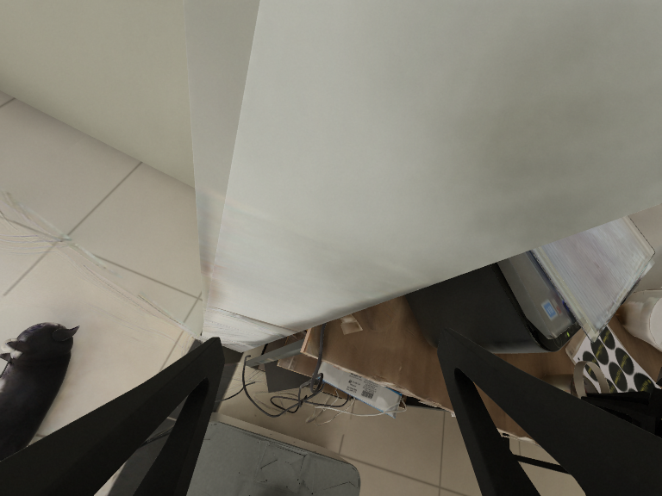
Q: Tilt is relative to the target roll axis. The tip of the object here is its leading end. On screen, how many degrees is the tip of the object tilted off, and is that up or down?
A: 5°, up
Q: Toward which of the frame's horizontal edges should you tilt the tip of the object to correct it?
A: Toward the bottom edge
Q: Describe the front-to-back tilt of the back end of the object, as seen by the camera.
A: Leaning away from the camera
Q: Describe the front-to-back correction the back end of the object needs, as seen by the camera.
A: Leaning toward the camera
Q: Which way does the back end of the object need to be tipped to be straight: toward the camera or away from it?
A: The back end needs to be tipped toward the camera.
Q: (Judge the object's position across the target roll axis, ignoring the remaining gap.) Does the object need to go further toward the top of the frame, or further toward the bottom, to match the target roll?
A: Further toward the bottom
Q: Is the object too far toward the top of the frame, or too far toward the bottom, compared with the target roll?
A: Too far toward the top
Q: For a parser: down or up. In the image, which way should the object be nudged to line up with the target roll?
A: down
